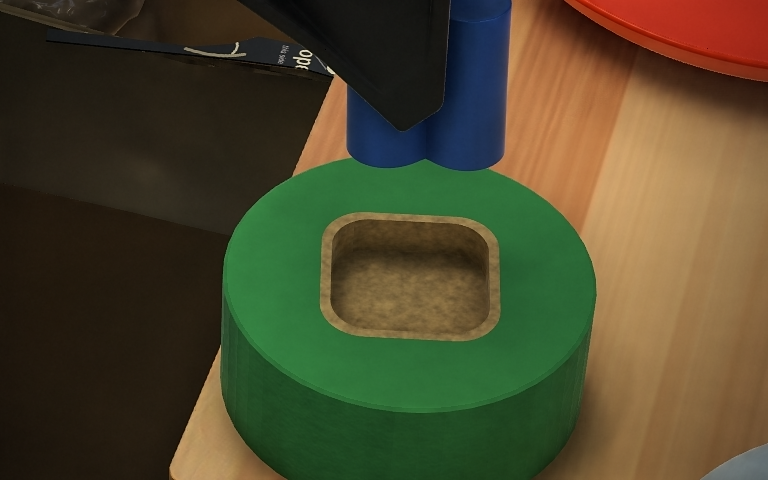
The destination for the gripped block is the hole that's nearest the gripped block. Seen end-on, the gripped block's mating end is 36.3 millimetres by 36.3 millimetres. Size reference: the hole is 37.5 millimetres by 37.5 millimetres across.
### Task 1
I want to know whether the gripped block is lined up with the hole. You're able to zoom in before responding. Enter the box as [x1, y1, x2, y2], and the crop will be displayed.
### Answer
[250, 10, 670, 430]
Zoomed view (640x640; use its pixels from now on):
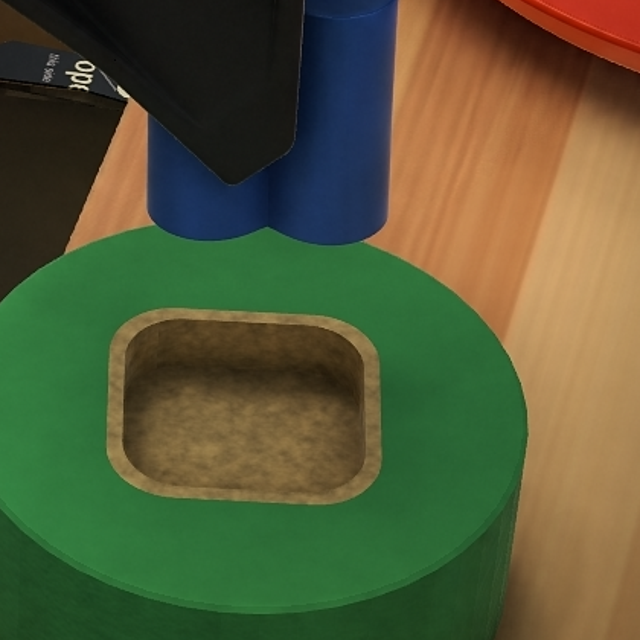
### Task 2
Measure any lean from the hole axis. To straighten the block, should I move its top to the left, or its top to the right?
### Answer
Top to the right
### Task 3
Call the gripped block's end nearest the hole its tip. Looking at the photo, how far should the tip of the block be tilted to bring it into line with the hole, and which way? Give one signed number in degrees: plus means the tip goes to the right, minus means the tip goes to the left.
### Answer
-3°
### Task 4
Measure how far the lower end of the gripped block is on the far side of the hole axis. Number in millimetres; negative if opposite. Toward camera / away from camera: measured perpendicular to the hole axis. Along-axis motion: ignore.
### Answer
11.5
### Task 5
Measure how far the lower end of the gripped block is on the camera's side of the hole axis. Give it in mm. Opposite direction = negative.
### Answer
-11.5
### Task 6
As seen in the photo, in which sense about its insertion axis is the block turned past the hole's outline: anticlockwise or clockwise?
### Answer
clockwise
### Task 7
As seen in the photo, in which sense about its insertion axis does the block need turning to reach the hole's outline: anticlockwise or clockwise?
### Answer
anticlockwise
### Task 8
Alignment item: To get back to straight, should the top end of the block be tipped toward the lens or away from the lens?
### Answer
The top end should be tipped 8° toward the lens.
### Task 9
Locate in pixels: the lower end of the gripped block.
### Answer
[269, 178]
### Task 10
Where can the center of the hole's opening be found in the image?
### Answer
[244, 404]
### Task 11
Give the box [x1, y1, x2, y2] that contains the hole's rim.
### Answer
[119, 316, 366, 495]
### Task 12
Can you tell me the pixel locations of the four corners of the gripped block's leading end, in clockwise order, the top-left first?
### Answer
[155, 111], [389, 119], [387, 248], [143, 240]
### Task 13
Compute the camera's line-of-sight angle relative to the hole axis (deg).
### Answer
46
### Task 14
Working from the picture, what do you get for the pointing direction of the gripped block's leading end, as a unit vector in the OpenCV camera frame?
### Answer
[-0.02, 0.82, 0.57]
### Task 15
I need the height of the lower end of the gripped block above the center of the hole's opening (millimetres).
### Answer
36.4
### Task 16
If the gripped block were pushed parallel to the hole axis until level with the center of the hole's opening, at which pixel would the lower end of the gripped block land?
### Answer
[254, 354]
